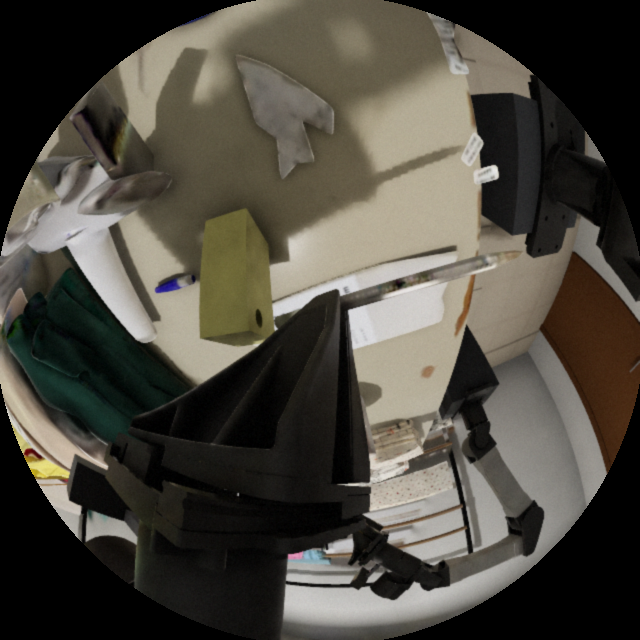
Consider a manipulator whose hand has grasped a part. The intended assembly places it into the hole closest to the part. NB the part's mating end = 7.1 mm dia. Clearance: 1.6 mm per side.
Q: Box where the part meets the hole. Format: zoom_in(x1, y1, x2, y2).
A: zoom_in(210, 260, 310, 360)
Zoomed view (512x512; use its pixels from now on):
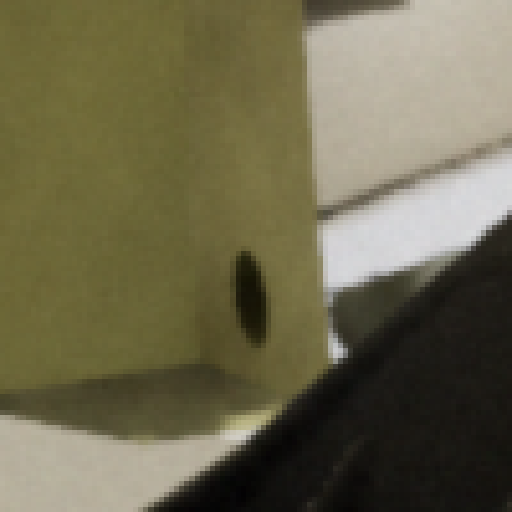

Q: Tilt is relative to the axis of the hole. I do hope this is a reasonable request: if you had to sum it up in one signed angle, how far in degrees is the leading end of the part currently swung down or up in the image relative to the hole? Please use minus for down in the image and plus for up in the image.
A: -7°

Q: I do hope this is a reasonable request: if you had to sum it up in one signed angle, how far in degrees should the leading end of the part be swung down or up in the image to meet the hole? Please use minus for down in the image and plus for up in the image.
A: +7°

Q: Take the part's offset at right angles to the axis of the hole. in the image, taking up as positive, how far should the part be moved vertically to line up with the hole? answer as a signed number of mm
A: +4.0 mm

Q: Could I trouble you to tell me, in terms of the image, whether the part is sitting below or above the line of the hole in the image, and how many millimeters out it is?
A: Below, 4.0 mm

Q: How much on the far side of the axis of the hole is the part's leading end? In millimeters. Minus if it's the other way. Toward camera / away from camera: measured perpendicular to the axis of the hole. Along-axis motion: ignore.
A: +1.3

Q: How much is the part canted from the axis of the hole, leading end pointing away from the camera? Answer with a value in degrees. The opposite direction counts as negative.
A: +20
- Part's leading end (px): (350, 322)
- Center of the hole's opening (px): (251, 299)
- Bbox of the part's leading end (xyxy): [329, 288, 370, 356]
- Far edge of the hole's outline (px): (267, 297)
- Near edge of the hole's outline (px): (234, 300)
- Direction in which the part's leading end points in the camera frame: [-0.88, 0.25, 0.40]

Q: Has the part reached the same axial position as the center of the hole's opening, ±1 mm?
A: No
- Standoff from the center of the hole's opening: 9.8 mm
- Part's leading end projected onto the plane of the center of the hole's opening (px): (261, 336)
